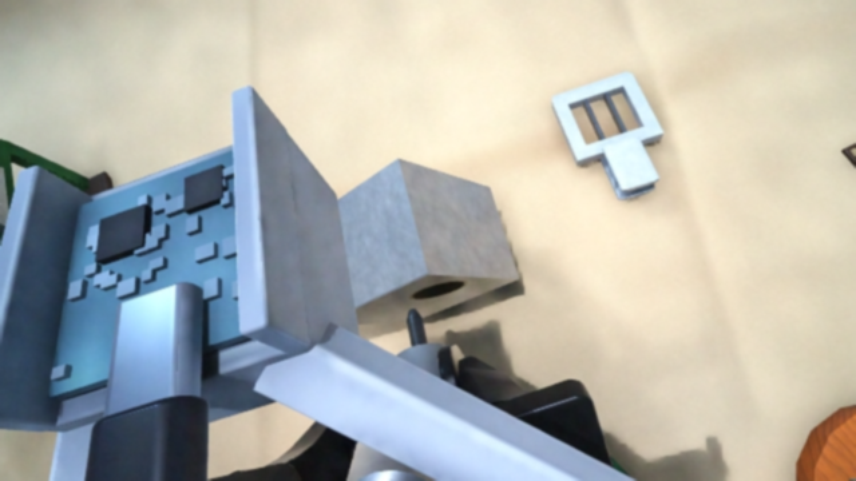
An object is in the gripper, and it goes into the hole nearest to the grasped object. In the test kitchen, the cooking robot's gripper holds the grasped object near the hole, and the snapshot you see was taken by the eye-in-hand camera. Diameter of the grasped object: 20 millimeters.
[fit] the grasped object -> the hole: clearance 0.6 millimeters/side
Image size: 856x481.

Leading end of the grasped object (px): [412, 309]
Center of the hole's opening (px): [438, 290]
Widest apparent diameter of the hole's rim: 54 px
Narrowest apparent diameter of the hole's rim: 11 px
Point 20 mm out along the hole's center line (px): [451, 340]
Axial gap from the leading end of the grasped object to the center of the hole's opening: 6 mm
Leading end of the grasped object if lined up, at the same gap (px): [442, 304]
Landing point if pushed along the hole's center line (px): [408, 295]
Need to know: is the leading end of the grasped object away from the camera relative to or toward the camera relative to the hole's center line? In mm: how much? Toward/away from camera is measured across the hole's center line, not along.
Hard to tell from this view: probably between 12 mm toward and 1 mm toward. A closer look or another angle would help.
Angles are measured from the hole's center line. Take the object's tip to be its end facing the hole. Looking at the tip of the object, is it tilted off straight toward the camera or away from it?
Away
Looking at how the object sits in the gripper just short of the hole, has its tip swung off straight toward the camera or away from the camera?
Its tip has swung 13° away from the camera.
